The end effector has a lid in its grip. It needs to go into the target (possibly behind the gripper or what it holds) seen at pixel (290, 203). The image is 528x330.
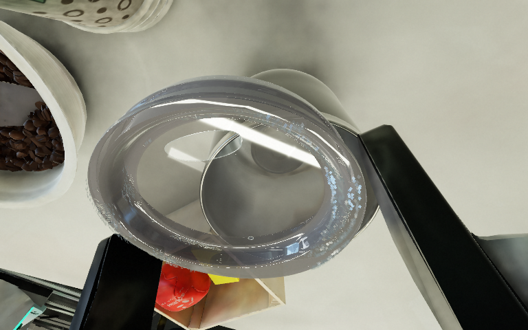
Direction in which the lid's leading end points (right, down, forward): [-0.01, -0.65, 0.76]
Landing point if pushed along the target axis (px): (238, 166)
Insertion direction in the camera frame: [0.00, -0.52, 0.85]
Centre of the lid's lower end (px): (234, 182)
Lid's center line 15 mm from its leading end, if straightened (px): (228, 213)
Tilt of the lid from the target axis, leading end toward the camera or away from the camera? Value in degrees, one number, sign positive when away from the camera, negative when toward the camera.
-9.5
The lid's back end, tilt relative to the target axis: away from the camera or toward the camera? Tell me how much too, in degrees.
Away, 9.5°
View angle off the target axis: 41.9°
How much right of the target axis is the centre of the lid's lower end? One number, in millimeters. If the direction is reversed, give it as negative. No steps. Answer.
-21.6
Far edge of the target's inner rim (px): (286, 259)
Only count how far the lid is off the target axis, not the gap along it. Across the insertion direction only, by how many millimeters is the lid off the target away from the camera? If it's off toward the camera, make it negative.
-19.1 mm
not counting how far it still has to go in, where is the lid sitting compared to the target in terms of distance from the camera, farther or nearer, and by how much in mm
nearer, 19.1 mm
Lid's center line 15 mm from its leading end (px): (230, 218)
